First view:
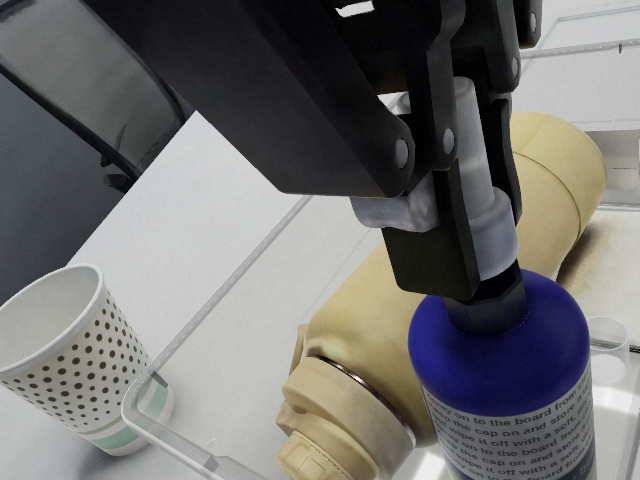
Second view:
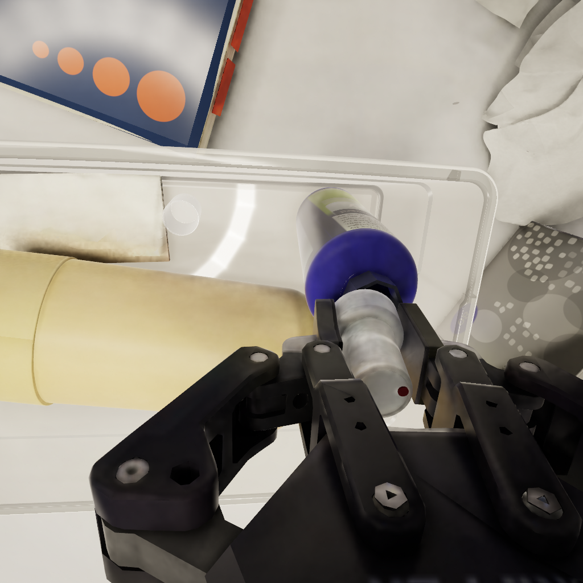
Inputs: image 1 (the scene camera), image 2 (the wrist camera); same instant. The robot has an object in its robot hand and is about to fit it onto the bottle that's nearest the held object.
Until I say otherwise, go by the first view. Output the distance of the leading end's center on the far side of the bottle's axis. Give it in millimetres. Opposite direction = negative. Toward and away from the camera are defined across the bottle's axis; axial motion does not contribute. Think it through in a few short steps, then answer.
The first view: leading end at [467, 253], bottle at [479, 275]
The second view: leading end at [362, 321], bottle at [376, 306]
Let g be the gap along the axis, d the offset away from the first view's camera, and s the offset to the right in the first view
s ≈ -1.8 mm
In the first view it looks 6.7 mm out along the axis: 0.73 g + 0.69 d + 0.01 s = 6.7
In the second view it looks -7.7 mm across the axis (right is positive): -0.98 d + 0.18 s = -7.7
Solving: g = 2.1 mm, d = 7.5 mm
Answer: 7.5

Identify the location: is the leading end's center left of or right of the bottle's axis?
left

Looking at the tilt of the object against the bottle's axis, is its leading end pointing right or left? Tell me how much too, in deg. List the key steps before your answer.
Leading end at [467, 253]
10 mm back along its center line: [460, 224]
If it were straight, that would be at [460, 226]
The difference has a component of 0.8 px right
At about 3.78 px/mm, that's 0.8 / 3.78 = 0.2 mm
Its rear end leans asin(0.2 / 10) = 1° that way, so its leading end points left
Answer: left, 1°

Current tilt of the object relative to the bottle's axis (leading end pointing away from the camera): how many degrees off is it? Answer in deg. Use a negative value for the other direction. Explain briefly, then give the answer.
Leading end at [467, 253]
10 mm back along its center line: [460, 224]
If it were straight, that would be at [460, 226]
The difference has a component of 2.5 px away from the camera
At about 2.23 px/mm, that's 2.5 / 2.23 = 1.1 mm
Its rear end leans asin(1.1 / 10) = 6° that way, so its leading end points toward the camera
Answer: -6
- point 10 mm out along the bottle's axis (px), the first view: [472, 248]
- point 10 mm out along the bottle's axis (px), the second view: [383, 317]
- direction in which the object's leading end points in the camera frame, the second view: [-0.01, -0.39, 0.92]
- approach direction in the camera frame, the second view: [-0.11, -0.35, 0.93]
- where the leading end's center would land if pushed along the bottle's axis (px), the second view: [360, 319]
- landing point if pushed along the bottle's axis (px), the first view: [468, 259]
